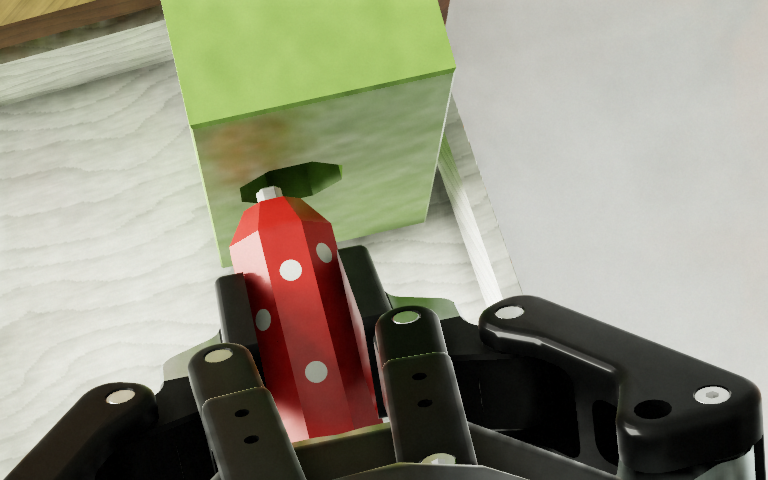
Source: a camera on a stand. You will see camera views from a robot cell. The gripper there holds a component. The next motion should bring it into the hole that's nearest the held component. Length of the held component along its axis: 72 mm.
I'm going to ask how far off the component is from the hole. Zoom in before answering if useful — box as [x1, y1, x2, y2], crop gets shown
[30, 20, 490, 480]
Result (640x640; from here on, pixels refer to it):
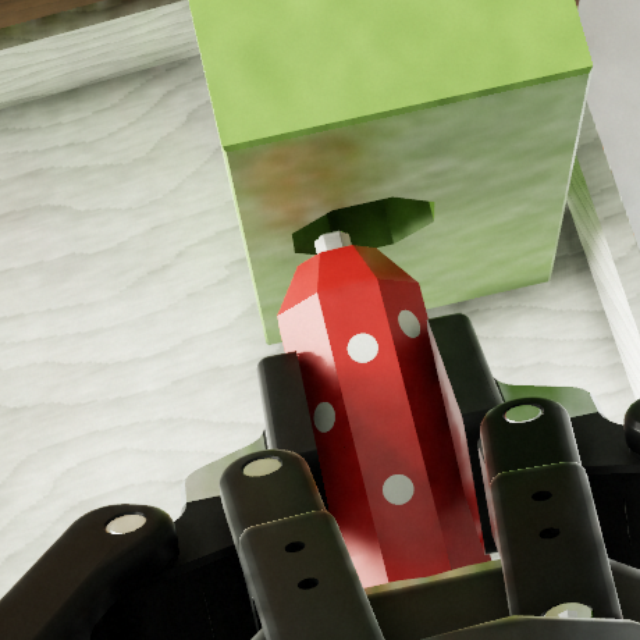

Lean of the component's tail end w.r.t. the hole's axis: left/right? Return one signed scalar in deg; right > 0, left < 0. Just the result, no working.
0

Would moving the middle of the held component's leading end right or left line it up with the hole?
Right

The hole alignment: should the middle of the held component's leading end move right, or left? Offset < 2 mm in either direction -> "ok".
Right

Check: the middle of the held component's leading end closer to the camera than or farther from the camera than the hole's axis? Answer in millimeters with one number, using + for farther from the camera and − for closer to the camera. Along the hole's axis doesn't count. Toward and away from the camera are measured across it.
-3.4

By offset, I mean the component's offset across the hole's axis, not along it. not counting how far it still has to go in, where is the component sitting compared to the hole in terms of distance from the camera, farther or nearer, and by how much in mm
nearer, 3.4 mm

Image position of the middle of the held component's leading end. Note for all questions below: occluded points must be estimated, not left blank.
(331, 237)

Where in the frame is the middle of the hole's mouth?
(364, 227)

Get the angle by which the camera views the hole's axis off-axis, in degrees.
71°

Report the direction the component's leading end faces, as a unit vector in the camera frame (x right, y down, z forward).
[-0.25, -0.92, 0.30]

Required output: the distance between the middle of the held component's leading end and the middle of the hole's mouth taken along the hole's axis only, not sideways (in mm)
1.4 mm

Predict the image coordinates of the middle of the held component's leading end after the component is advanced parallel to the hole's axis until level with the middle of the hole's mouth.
(329, 228)
